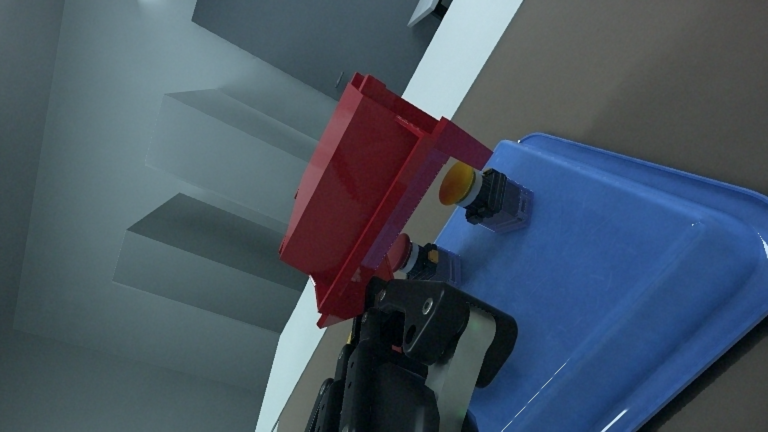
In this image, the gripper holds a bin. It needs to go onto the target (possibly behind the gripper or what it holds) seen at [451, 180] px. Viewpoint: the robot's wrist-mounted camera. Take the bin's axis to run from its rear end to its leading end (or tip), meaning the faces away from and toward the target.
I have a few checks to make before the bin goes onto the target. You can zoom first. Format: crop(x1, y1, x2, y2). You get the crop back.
crop(270, 30, 590, 350)
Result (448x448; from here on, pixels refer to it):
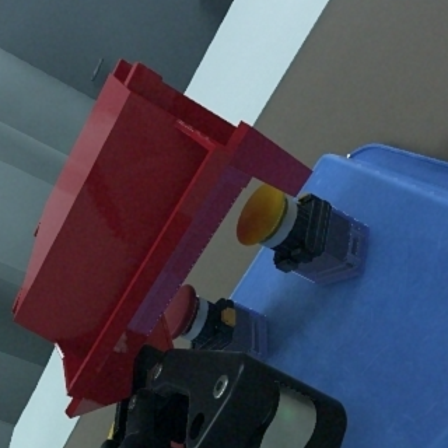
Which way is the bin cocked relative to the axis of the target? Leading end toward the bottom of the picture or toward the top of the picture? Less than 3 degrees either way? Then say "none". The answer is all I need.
none
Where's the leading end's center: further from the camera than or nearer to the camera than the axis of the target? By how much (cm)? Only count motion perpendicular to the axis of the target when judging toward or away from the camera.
0.1 cm further
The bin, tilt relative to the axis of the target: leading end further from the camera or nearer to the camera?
Further
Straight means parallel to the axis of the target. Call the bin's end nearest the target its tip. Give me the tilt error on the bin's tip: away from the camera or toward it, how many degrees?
Away from the camera, 3.0°
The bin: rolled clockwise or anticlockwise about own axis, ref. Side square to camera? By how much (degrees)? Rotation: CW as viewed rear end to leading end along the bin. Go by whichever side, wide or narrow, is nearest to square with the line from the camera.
12.4 degrees clockwise
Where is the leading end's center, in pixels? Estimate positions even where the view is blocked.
x=197, y=228
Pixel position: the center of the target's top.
x=253, y=210
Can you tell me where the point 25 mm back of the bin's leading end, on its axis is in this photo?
x=158, y=208
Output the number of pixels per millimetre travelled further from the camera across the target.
0.7
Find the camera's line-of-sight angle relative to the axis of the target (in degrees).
66.3
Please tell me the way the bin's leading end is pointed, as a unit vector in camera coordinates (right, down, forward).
[0.86, 0.40, 0.33]
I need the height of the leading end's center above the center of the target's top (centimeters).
2.5
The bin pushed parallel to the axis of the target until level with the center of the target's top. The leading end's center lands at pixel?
x=233, y=246
